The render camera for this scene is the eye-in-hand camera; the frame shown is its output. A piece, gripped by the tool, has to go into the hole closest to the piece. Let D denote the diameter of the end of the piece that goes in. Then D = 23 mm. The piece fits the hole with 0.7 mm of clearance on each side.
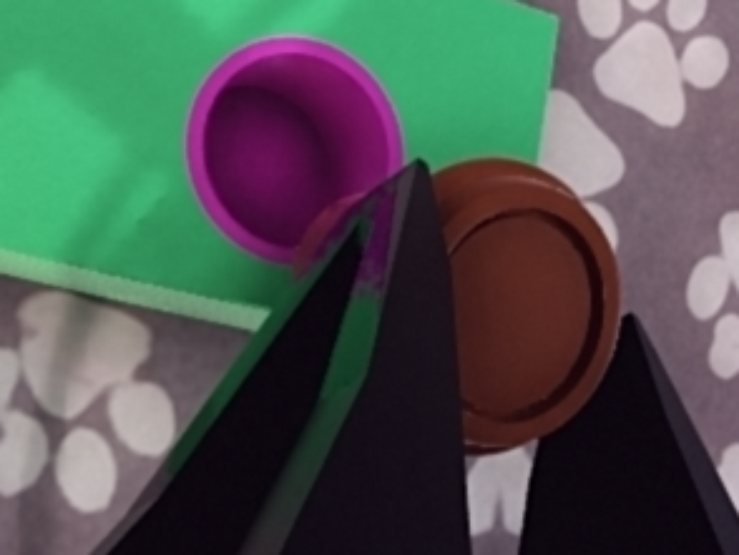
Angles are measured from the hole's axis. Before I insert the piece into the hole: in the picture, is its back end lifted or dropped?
Dropped

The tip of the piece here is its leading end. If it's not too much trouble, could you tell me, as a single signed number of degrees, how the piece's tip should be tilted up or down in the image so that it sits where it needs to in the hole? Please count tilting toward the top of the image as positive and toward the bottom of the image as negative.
-13°

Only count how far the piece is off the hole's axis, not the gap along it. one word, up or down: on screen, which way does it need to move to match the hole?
up

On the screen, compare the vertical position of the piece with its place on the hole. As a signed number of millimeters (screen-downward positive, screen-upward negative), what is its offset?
+16.8 mm

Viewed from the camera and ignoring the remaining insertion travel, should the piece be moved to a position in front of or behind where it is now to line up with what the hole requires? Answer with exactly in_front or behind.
in_front

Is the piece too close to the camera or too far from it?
Too far

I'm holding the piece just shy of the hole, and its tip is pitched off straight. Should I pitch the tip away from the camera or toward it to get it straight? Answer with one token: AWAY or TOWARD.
AWAY

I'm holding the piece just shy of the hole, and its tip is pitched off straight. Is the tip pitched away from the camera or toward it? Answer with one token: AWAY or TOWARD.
TOWARD

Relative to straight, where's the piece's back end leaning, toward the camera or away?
It's leaning away from the camera.
